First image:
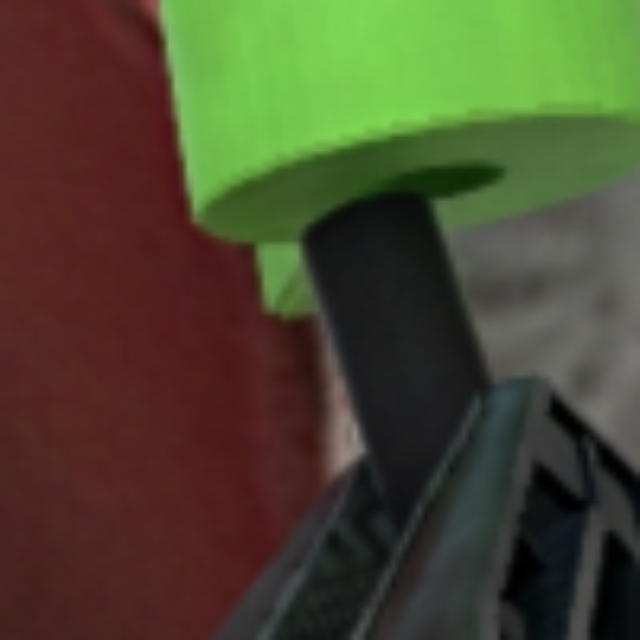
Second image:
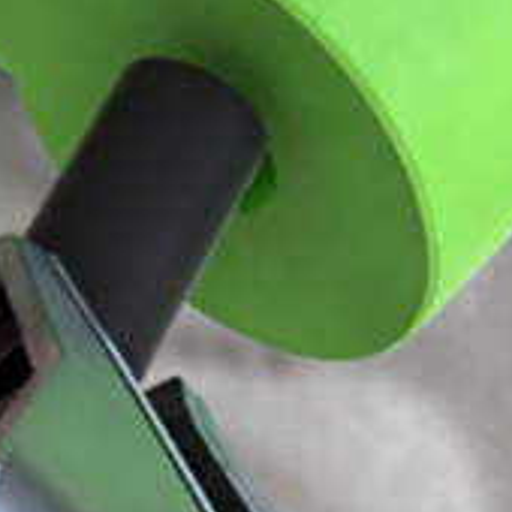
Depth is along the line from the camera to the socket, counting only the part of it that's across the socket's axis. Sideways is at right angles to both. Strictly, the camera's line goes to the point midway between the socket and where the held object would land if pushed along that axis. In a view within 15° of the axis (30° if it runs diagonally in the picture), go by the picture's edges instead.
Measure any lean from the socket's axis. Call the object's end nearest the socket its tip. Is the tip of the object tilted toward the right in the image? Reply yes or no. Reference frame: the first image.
no
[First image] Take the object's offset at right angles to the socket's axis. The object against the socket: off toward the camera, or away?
toward the camera
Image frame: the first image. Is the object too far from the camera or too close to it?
Too close to the camera, by 2.4 mm.
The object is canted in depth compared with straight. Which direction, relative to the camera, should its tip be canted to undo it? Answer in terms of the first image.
Toward the camera
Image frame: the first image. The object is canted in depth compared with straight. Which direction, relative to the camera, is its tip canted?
Away from the camera
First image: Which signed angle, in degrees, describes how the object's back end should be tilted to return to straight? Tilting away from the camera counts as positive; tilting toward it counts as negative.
+13°
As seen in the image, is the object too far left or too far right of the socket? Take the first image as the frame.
Too far left
